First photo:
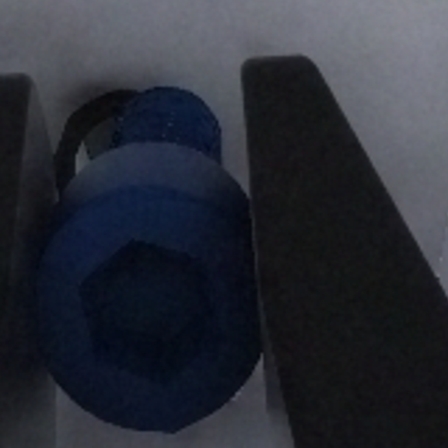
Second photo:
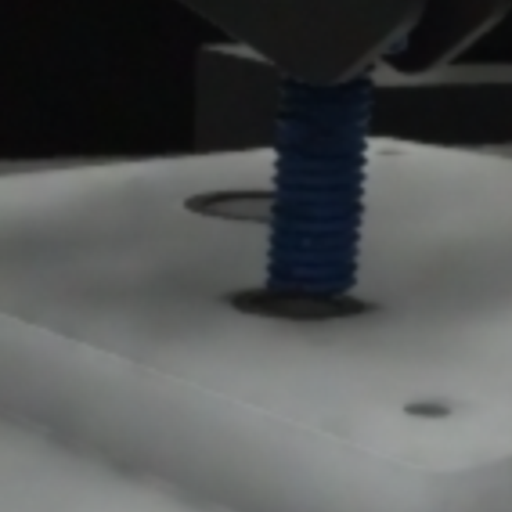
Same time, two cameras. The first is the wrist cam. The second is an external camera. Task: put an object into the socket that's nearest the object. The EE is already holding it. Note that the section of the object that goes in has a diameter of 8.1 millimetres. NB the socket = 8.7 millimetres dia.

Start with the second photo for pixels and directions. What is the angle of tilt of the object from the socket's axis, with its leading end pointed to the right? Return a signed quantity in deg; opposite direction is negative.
-1
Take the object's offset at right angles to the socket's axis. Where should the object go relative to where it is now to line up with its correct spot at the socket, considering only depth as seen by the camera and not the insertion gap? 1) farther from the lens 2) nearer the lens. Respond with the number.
1
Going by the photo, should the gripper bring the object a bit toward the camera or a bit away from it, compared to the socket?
A bit away from the camera, 4 mm.
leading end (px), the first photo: (166, 140)
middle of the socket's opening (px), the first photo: (131, 172)
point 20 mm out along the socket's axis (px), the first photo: (117, 289)
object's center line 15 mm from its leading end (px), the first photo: (158, 216)
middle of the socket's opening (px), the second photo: (296, 302)
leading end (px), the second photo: (310, 286)
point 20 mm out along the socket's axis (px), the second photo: (309, 74)
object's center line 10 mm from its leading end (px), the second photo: (319, 170)
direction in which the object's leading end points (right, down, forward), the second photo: [-0.04, 0.92, 0.38]
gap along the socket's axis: 3 mm
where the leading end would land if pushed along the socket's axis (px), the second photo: (308, 314)
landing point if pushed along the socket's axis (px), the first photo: (167, 129)
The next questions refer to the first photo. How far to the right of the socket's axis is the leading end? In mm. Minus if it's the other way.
2
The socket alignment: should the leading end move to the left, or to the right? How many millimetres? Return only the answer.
2 mm left
